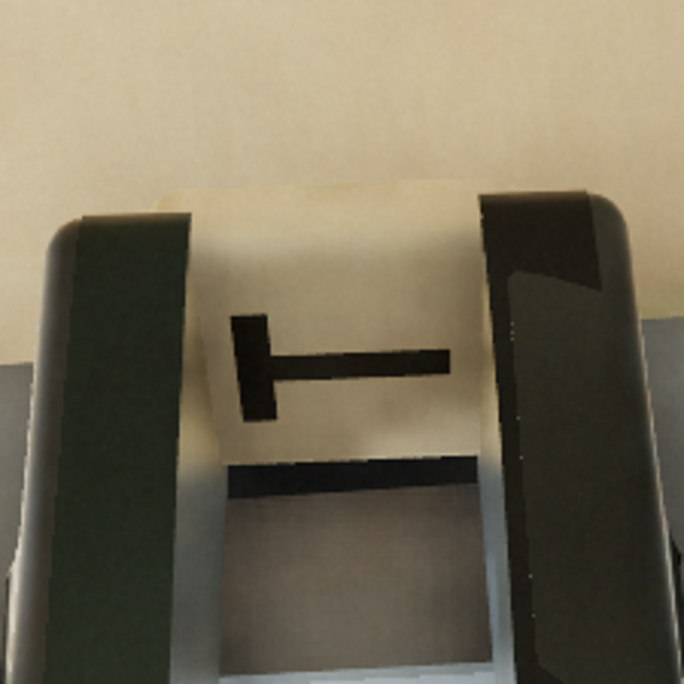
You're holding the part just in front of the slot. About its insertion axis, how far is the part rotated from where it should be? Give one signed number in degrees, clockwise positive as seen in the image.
-3°

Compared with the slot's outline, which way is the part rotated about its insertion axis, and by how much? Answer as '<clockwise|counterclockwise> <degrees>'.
counterclockwise 3

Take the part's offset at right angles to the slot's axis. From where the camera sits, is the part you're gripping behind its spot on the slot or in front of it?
In front

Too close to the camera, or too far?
Too close.

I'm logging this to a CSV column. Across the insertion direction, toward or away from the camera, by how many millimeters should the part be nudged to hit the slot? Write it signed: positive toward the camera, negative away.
-5

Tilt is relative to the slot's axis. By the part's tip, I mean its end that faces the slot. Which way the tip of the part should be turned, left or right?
It should be turned to the right.
